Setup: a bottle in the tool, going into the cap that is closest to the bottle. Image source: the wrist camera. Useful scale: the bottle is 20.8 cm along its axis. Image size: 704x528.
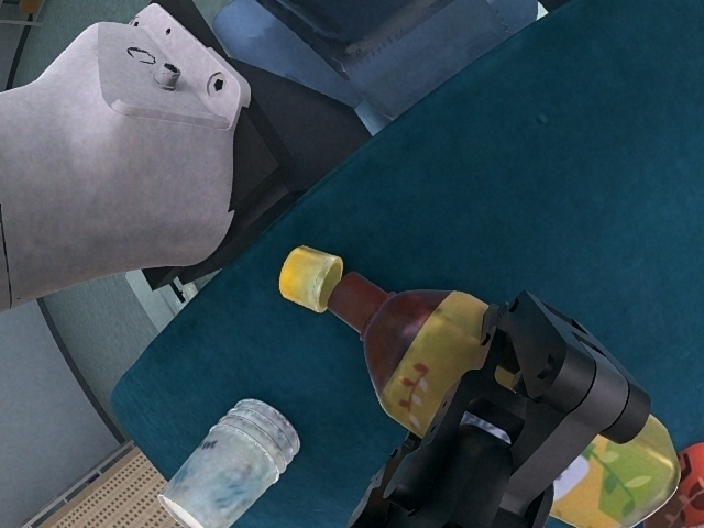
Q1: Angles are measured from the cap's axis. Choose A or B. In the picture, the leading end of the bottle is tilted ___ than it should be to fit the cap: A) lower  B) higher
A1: B

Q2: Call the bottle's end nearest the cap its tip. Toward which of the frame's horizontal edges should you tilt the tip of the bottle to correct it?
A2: Toward the bottom edge

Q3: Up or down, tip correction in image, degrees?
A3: Down 14°

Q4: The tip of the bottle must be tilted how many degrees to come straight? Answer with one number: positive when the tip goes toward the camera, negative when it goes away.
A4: +6°

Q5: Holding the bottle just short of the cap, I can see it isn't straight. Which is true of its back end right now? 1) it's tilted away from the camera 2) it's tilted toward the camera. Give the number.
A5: 2

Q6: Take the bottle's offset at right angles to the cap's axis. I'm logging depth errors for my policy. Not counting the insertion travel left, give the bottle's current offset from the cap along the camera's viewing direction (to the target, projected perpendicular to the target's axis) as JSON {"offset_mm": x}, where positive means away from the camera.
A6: {"offset_mm": 3}

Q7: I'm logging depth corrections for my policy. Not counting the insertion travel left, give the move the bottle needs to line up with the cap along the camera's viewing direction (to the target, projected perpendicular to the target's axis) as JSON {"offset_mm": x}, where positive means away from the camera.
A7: {"offset_mm": -3}
